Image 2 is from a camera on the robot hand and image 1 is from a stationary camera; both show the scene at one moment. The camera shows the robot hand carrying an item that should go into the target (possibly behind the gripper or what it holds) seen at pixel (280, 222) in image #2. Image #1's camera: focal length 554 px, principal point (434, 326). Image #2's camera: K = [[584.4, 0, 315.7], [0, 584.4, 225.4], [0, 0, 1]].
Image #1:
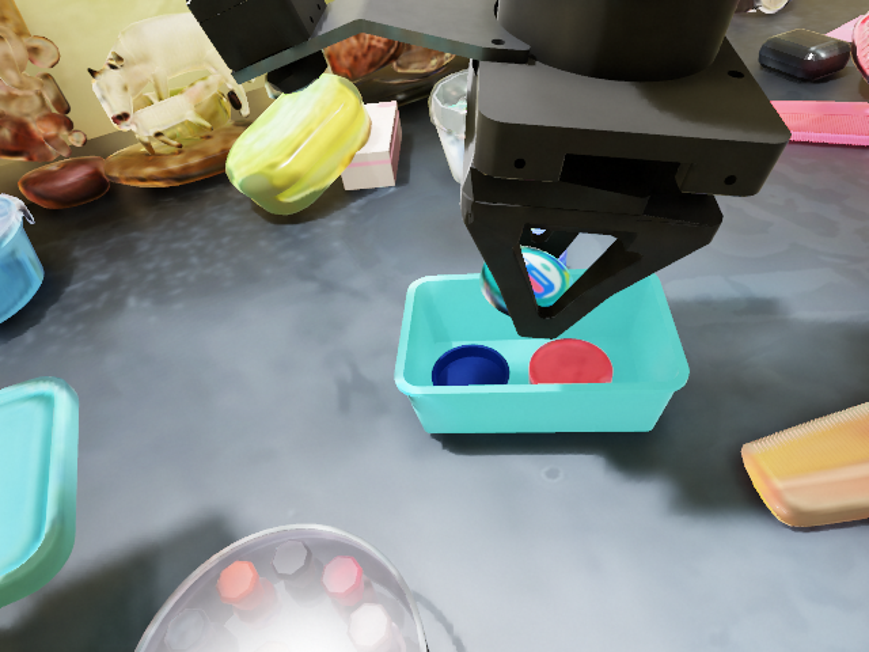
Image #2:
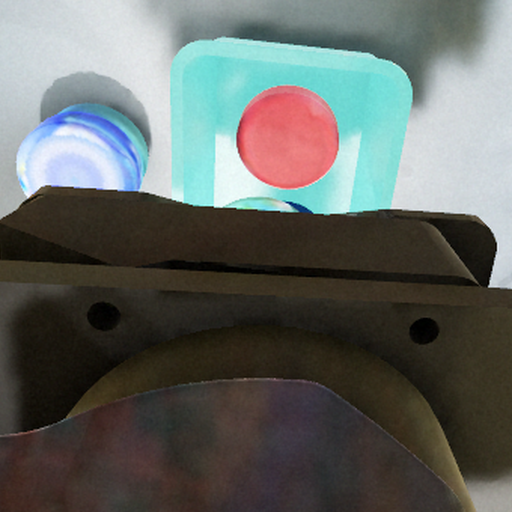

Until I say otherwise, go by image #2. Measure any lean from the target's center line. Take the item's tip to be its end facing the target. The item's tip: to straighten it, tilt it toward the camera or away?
Toward, by 16°.
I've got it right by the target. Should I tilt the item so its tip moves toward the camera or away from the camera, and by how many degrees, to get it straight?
Tip toward the camera, 16°
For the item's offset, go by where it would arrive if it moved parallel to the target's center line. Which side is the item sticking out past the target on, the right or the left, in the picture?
left
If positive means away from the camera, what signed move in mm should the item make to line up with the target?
-3.1 mm
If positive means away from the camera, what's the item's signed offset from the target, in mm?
+3.1 mm
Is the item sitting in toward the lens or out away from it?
out
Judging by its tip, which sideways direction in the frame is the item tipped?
Left
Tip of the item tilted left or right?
Left
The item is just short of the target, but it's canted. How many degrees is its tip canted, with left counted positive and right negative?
+3°
